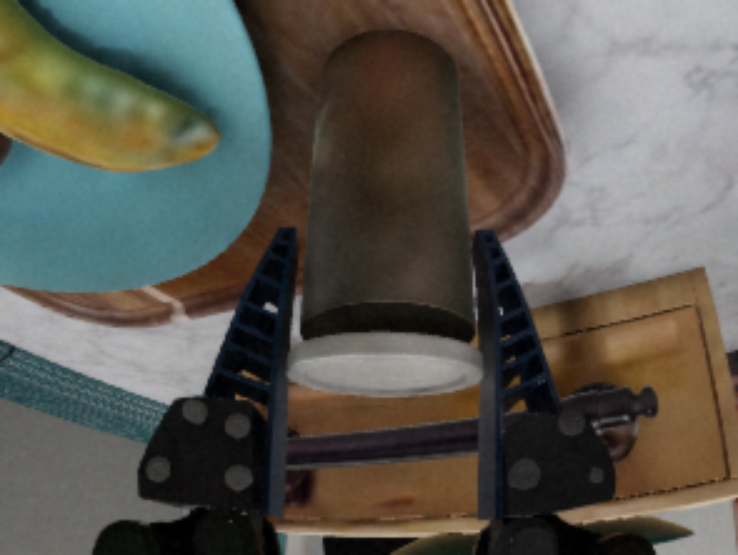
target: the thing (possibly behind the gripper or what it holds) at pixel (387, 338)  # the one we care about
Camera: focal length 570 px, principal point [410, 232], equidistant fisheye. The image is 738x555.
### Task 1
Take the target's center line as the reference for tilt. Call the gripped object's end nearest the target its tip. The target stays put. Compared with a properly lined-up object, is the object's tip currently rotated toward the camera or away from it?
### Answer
The tip is rotated 5° toward the camera.
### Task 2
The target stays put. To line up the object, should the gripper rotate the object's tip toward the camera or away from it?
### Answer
Rotate the tip 5° away from the camera.
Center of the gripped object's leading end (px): [385, 358]
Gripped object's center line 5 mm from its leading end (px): [384, 380]
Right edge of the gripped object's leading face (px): [482, 358]
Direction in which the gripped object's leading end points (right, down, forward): [0.00, -0.90, 0.44]
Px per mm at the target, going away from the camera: 1.6
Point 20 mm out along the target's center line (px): [387, 427]
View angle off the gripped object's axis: 76°
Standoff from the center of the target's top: 4.6 mm
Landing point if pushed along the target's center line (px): [385, 338]
